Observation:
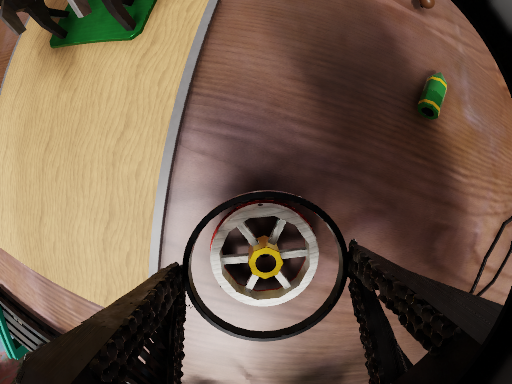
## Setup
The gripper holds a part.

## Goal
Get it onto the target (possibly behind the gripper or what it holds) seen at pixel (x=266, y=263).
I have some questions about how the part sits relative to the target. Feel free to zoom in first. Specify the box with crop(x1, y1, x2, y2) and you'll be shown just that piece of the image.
crop(120, 104, 400, 384)
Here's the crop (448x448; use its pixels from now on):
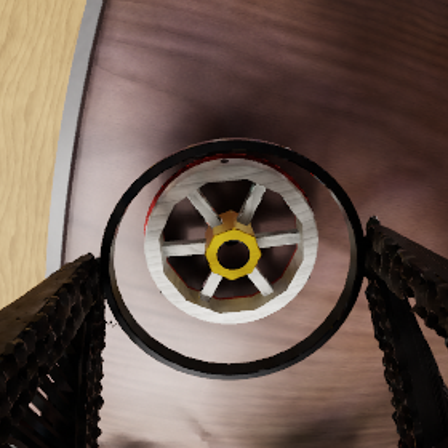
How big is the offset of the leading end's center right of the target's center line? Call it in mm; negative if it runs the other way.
-0.5
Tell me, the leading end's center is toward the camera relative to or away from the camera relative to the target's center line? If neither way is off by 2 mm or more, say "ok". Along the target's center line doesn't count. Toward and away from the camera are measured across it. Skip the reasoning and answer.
Toward
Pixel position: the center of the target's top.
(233, 255)
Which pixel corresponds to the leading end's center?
(234, 268)
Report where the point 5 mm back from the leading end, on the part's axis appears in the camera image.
(235, 276)
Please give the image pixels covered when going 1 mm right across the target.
2.8
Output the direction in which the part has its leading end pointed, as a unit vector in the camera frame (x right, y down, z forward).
[-0.02, -0.08, 1.00]
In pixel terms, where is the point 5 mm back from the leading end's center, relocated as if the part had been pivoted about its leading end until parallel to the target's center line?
(235, 276)
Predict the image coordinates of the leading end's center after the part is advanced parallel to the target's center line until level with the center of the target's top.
(228, 234)
